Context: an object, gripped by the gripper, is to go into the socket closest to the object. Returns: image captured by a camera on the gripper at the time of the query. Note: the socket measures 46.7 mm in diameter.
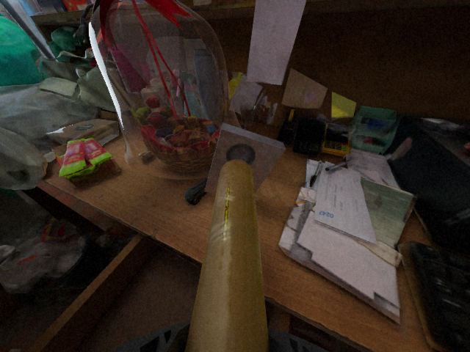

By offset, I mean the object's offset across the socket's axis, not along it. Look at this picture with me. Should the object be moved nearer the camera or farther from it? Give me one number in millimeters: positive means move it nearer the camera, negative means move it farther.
-5.7 mm

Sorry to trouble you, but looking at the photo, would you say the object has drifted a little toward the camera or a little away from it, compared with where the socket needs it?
toward

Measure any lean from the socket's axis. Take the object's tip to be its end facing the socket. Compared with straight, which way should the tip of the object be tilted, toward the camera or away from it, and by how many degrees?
Toward the camera, 4°

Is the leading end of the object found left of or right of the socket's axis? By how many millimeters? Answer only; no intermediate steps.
5.4 mm left

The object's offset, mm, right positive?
-5.4 mm
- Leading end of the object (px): (236, 172)
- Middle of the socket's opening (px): (240, 156)
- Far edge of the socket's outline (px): (240, 167)
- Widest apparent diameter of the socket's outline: 29 px
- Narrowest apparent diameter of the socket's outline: 24 px
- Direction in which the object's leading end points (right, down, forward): [0.04, -0.65, 0.76]
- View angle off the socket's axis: 36°
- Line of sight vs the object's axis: 39°
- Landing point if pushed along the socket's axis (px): (237, 153)
